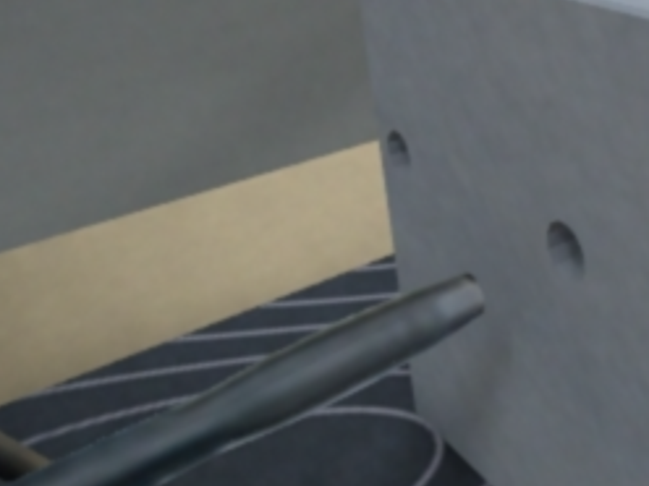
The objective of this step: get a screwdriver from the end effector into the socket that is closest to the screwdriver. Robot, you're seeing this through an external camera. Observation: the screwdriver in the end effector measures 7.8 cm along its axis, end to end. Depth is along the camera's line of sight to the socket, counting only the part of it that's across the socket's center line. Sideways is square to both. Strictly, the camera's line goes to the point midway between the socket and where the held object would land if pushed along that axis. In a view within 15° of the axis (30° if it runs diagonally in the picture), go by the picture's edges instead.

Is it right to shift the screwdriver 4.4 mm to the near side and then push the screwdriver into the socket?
Yes. It's already straight, so go ahead.
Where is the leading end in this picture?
(473, 293)
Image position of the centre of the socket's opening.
(565, 253)
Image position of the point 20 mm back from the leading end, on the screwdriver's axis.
(278, 388)
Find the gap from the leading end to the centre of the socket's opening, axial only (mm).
9.7 mm
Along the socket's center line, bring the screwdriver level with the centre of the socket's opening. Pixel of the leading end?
(548, 258)
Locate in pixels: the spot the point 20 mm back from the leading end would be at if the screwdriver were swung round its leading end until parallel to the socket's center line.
(278, 385)
